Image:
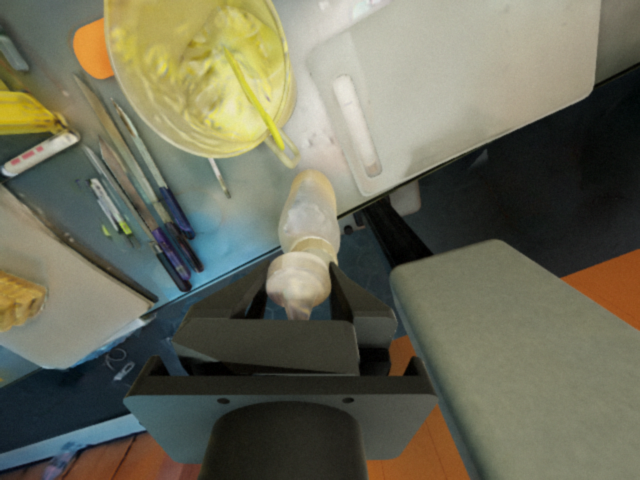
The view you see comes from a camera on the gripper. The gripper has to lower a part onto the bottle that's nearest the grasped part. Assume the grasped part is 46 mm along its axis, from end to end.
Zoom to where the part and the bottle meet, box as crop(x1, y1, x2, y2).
crop(220, 190, 380, 350)
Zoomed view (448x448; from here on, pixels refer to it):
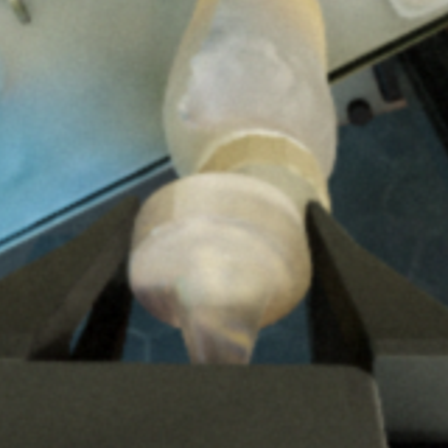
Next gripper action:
Tilt the part's back end 9.9 deg nearer to the camera, pivoting on its leading end. Move the part 10.7 mm to the right and 3.6 mm further from the camera. Then push it straight on.
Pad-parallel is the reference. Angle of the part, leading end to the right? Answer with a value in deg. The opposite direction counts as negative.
0.6
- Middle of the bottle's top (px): [260, 220]
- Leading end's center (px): [220, 231]
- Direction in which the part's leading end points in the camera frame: [-0.01, -0.61, 0.79]
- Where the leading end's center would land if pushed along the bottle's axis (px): [222, 208]
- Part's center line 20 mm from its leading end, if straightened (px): [215, 282]
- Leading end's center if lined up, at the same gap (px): [260, 244]
